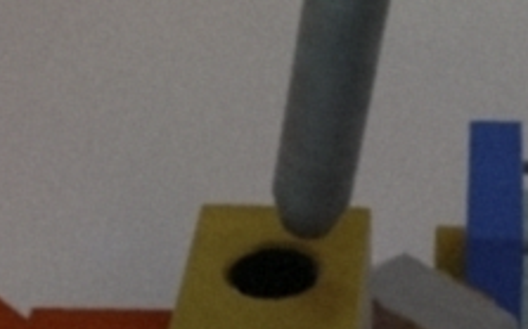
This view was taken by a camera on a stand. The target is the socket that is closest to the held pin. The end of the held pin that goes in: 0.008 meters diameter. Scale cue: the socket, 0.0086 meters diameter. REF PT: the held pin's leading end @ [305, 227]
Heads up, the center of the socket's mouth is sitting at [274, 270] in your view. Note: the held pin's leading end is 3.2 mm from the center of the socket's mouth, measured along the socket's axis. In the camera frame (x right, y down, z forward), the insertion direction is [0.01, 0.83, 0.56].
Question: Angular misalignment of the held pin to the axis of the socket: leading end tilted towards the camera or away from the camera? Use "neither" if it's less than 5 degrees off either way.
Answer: neither
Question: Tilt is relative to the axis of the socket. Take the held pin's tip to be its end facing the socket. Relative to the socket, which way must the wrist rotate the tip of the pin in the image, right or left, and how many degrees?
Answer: Right, 11.5 degrees
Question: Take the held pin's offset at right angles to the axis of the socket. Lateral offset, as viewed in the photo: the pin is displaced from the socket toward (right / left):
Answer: Right
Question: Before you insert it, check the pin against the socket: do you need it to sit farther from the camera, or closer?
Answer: Closer
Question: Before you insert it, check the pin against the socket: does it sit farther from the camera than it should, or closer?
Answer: Farther
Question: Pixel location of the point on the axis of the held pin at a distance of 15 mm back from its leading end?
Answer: [329, 97]
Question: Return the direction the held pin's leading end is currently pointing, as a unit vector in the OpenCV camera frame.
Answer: [-0.19, 0.83, 0.53]
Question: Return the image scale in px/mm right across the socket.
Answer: 10.0
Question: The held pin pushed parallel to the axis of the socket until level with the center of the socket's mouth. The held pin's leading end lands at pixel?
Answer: [307, 253]
